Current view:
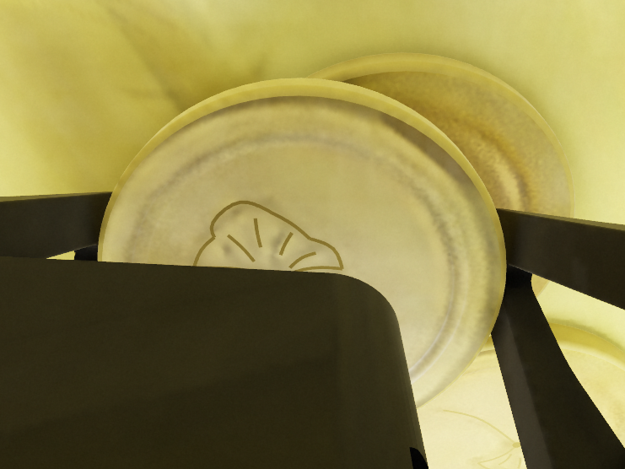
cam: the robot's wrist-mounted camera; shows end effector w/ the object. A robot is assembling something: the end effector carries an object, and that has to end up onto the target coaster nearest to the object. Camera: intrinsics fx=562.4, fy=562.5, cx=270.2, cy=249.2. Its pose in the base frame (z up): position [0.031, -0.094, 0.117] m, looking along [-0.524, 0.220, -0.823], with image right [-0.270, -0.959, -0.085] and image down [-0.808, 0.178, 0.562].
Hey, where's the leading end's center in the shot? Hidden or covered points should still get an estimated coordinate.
(297, 271)

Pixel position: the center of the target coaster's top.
(388, 241)

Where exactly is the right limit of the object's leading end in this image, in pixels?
(494, 261)

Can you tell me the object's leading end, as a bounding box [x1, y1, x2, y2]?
[110, 77, 494, 412]

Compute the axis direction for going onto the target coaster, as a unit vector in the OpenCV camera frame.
[0.08, -0.56, 0.82]

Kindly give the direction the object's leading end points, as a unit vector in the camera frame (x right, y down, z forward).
[0.07, -0.47, 0.88]

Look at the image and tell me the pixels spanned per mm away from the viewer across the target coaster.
3.7

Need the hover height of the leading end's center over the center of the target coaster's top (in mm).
12.8

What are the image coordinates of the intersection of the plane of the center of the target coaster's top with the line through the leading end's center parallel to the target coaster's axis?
(300, 237)

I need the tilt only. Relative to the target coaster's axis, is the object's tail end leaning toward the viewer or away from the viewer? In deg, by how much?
6° toward

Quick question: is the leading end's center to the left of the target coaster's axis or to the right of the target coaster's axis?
Left

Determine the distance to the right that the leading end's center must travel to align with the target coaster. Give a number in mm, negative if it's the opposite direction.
19.7

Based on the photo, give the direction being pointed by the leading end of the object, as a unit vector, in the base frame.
[-0.10, 0.04, -0.99]

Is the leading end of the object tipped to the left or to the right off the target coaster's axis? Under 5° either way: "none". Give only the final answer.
none

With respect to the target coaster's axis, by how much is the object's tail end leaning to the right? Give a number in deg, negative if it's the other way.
1

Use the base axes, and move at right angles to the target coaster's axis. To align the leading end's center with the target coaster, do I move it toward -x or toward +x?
-x

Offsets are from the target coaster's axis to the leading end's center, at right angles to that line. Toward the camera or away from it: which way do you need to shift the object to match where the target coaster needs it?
Away

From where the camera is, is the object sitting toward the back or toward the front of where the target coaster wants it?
front

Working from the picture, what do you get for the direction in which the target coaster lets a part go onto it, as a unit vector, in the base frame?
[0.00, 0.00, -1.00]
